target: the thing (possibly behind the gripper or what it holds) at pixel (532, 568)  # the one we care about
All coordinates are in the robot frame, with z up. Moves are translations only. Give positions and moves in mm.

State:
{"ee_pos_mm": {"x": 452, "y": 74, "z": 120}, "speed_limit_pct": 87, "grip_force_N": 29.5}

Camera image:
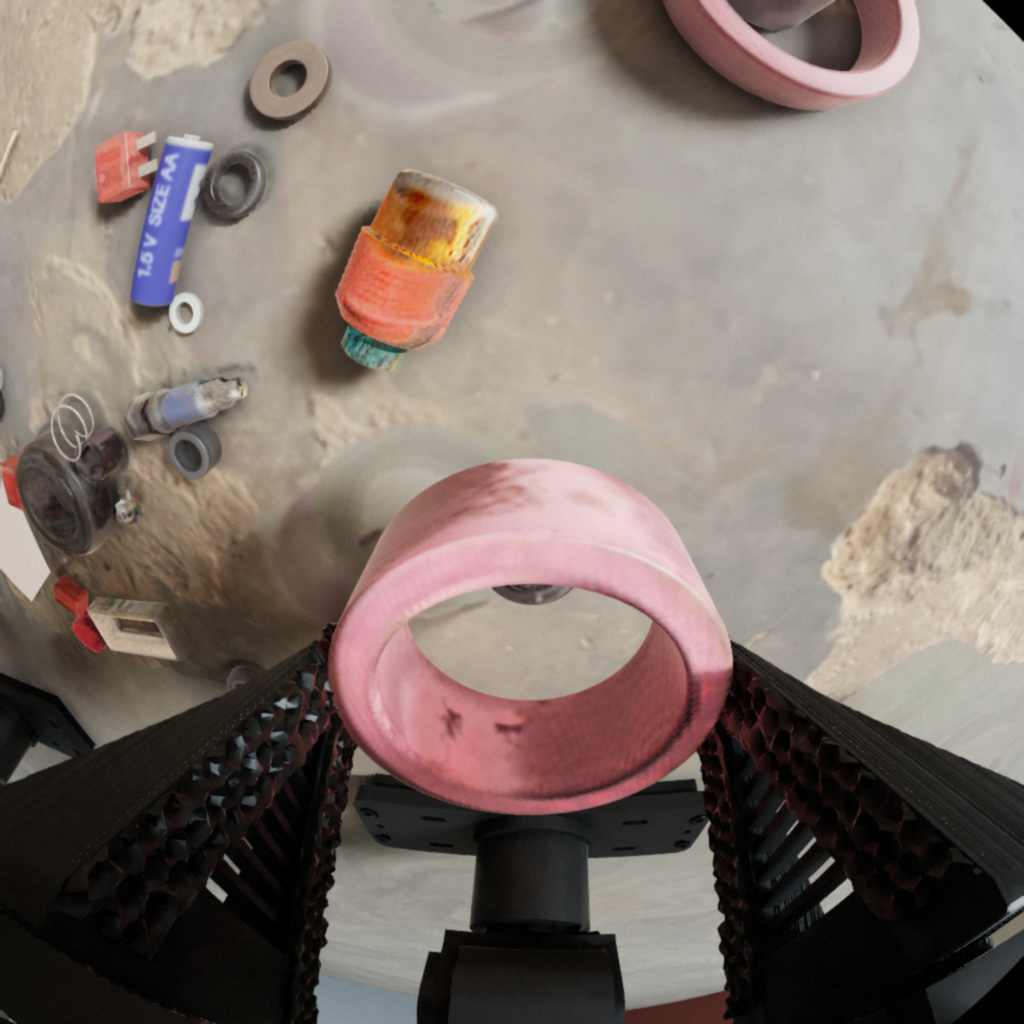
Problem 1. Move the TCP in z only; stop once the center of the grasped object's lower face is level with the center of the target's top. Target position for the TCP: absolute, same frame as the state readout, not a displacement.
{"x": 452, "y": 74, "z": 90}

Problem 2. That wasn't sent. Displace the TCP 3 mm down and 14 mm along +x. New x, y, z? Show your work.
Now at {"x": 452, "y": 74, "z": 120}
Move by {"x": 14, "y": 0, "z": -3}
x: 452 + 14 = 466
y: 74 + 0 = 74
z: 120 - 3 = 117
Answer: {"x": 466, "y": 74, "z": 117}
